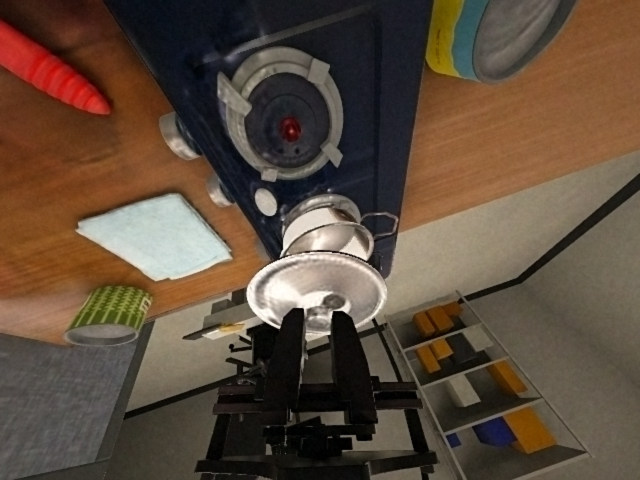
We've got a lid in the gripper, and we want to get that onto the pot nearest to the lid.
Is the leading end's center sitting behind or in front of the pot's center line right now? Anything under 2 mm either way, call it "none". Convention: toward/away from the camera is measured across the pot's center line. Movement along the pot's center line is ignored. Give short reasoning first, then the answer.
Leading end at (318, 300), pot at (327, 260)
Gap along the axis ≈ 45.7 mm
Pushed straight on, it lands at (305, 251)
Its miss has a component of 14.8 px toward the viewer
Scale that way ≈ 0.67 px/mm
Offset = 14.8 / 0.67 = 22.1 mm
Final answer: in front

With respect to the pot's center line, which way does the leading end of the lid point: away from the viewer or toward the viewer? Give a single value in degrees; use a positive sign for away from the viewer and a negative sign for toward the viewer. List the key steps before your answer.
Leading end at (318, 300)
10 mm back along its center line: (318, 313)
If it were straight, that would be at (321, 314)
The difference has a component of 1.1 px toward the viewer
At about 0.59 px/mm, that's 1.1 / 0.59 = 1.9 mm
Its back end leans asin(1.9 / 10) = 11° that way, so its leading end points away from the viewer
Final answer: 11

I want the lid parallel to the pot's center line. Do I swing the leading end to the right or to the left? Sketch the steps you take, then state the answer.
Leading end at (318, 300)
10 mm back along its center line: (318, 313)
If it were straight, that would be at (321, 314)
The difference has a component of 3.0 px to the left
At about 1.52 px/mm, that's 3.0 / 1.52 = 2.0 mm
Its back end leans asin(2.0 / 10) = 12° that way, so its leading end points to the right
Final answer: left

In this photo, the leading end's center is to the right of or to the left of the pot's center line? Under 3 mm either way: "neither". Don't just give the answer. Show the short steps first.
Leading end at (318, 300), pot at (327, 260)
Gap along the axis ≈ 45.7 mm
Pushed straight on, it lands at (305, 251)
Its miss has a component of 19.0 px to the left
Scale that way ≈ 1.11 px/mm
Offset = 19.0 / 1.11 = 17.1 mm
Final answer: left

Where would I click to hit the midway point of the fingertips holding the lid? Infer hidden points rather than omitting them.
(317, 314)

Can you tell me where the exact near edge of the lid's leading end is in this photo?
(302, 250)

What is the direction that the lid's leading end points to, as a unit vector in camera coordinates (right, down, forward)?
[-0.02, -0.62, 0.78]

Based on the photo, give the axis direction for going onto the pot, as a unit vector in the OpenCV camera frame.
[-0.25, -0.71, 0.66]

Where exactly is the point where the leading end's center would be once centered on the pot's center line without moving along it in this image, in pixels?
(343, 305)
